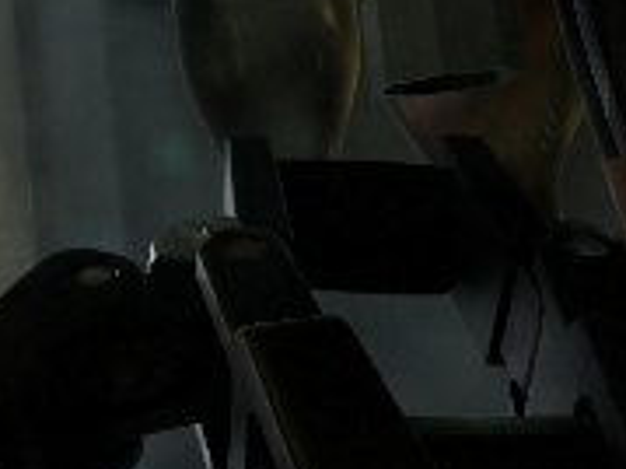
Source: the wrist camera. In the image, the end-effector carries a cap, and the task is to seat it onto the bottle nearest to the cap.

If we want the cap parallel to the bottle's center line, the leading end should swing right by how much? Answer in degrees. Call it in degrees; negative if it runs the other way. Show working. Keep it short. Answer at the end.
Leading end at (363,164)
20 mm back along its center line: (358,287)
If it were straight, that would be at (380,287)
The difference has a component of 21.6 px left
At about 6.23 px/mm, that's 21.6 / 6.23 = 3.5 mm
Its back end leans asin(3.5 / 20) = 10° that way, so its leading end points right
=> -10

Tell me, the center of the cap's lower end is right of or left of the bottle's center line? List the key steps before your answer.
Leading end at (363,164), bottle at (446,84)
Gap along the axis ≈ 12.1 mm
Pushed straight on, it lands at (353,91)
Its miss has a component of 93.1 px left
Scale that way ≈ 6.1 px/mm
Offset = 93.1 / 6.1 = 15.3 mm
=> left

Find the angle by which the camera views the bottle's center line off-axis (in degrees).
83 deg

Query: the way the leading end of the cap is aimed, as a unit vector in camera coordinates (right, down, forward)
[0.05, -1.00, 0.04]

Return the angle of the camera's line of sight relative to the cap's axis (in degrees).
88 deg

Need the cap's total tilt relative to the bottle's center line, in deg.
10 deg
